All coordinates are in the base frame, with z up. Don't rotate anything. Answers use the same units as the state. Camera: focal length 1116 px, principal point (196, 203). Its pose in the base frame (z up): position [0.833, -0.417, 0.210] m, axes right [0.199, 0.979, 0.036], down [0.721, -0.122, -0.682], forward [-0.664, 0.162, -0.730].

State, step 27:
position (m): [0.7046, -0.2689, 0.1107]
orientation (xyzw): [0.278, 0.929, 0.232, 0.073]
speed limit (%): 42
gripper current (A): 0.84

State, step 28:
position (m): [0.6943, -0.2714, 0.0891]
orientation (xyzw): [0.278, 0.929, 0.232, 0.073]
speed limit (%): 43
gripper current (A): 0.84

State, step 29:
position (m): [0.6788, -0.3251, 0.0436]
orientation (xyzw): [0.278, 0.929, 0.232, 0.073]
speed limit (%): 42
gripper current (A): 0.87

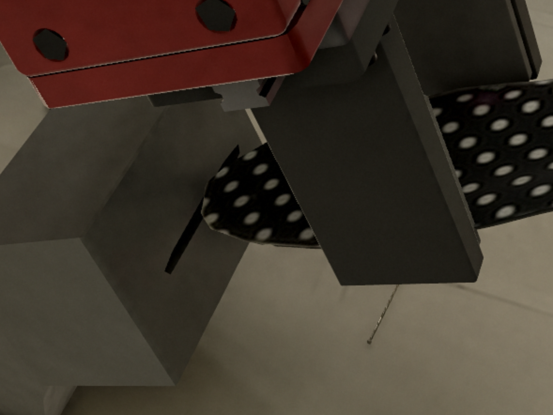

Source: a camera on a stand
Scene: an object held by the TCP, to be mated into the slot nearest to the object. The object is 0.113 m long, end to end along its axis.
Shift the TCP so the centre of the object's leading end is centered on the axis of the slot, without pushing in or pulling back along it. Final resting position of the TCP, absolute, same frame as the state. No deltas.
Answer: [0.6819, -0.3255, 0.0412]
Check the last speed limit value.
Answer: 42%
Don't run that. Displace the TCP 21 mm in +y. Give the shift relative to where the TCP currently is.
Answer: [0.0000, 0.0210, 0.0000]
